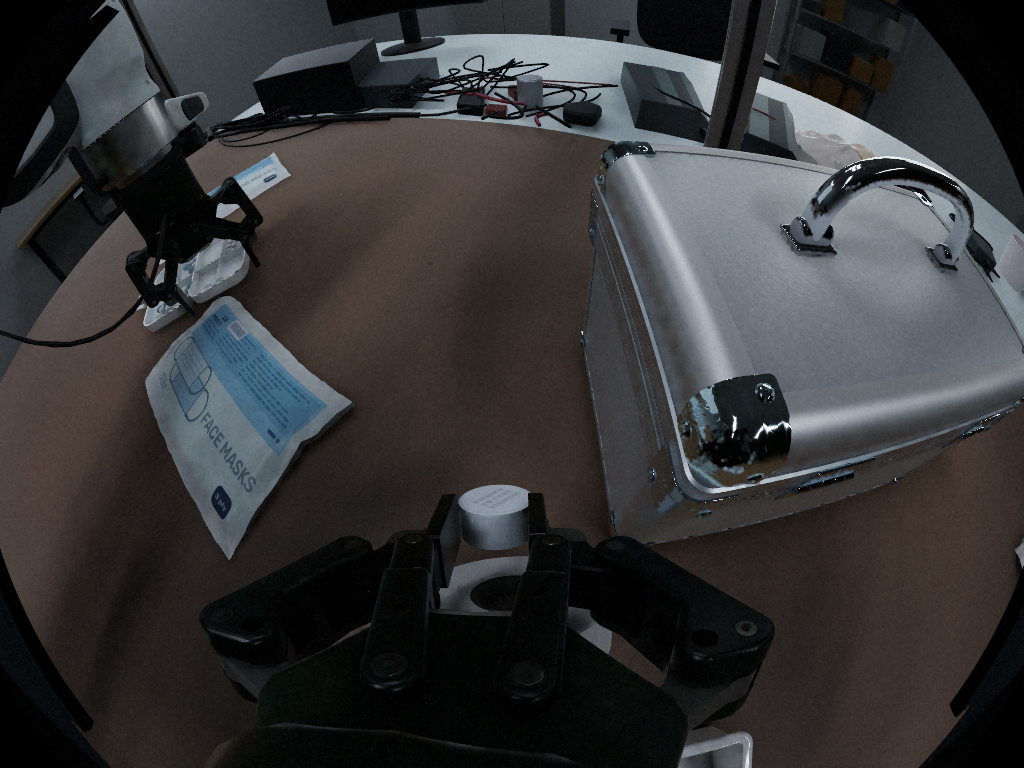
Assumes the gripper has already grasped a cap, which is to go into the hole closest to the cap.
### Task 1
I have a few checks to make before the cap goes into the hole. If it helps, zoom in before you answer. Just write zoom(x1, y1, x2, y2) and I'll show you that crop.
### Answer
zoom(380, 430, 590, 640)
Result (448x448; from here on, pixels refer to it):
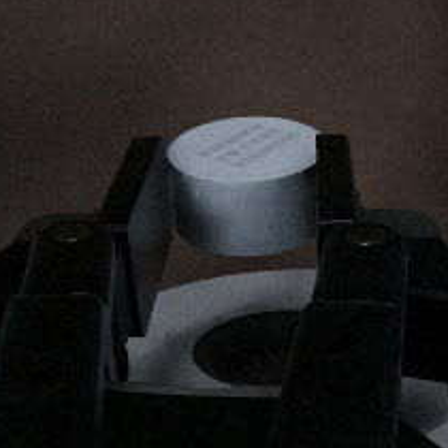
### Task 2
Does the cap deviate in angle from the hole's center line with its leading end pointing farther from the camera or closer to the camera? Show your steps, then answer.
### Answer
If it were straight, the cap would be seen about 71° from end-on
It's seen about 62° from end-on
Its rear end leans 71 - 62 = 9° closer to the camera, so its leading end points farther from the camera
=> farther
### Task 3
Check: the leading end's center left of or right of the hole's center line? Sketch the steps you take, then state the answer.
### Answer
Leading end at (251, 217), hole at (282, 346)
Gap along the axis ≈ 29.5 mm
Pushed straight in, it lands at (261, 349)
Its miss has a component of 21.0 px left
Scale that way ≈ 4.94 px/mm
Offset = 21.0 / 4.94 = 4.3 mm
=> left
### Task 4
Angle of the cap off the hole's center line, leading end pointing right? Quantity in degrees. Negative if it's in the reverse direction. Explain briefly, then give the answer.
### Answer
Leading end at (251, 217)
10 mm back along its center line: (248, 171)
If it were straight, that would be at (248, 168)
The difference has a component of 0.1 px right
At about 5.25 px/mm, that's 0.1 / 5.25 = 0.0 mm
Its rear end leans asin(0.0 / 10) = 0° that way
=> 0
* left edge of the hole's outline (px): (201, 351)
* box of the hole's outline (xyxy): [202, 313, 362, 385]
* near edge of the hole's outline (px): (285, 385)
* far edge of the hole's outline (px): (279, 313)
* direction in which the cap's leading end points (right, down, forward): [0.05, 0.99, 0.13]
